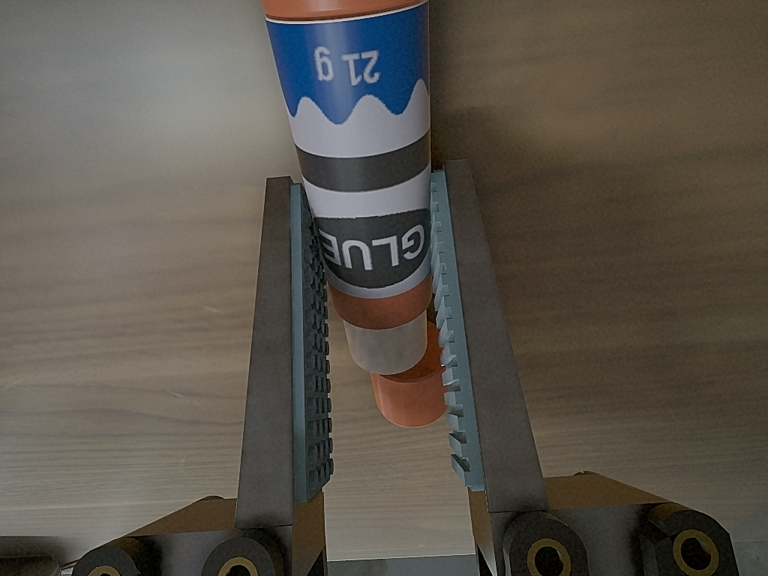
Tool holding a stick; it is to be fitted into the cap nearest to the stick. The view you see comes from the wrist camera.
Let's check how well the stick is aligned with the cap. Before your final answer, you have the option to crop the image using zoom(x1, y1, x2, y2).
zoom(190, 20, 590, 420)
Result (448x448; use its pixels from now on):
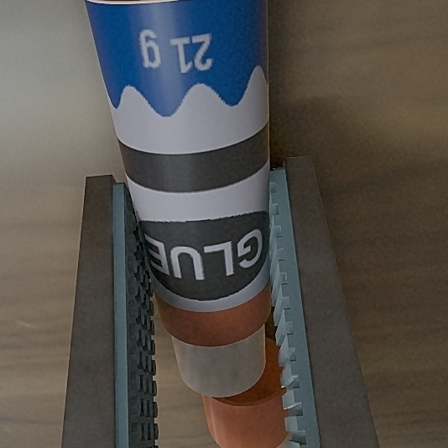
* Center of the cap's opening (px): (244, 367)
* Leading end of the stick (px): (221, 361)
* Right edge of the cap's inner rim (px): (287, 362)
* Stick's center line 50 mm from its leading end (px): (200, 190)
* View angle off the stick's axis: 41°
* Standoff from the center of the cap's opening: 5.8 mm
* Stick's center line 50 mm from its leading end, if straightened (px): (197, 187)
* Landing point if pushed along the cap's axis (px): (223, 376)
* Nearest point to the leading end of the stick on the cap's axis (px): (243, 352)
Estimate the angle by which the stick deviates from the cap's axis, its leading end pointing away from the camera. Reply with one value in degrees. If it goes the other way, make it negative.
2
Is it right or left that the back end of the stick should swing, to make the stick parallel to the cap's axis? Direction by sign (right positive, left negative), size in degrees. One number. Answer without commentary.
-1
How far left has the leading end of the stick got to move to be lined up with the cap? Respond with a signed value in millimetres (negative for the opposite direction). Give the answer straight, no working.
-5.9
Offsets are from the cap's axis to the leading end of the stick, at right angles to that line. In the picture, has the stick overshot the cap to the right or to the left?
It has overshot to the left.
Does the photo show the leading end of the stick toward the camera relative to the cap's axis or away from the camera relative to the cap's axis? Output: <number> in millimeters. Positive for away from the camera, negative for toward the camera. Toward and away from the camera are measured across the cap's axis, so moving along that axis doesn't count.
-2.3
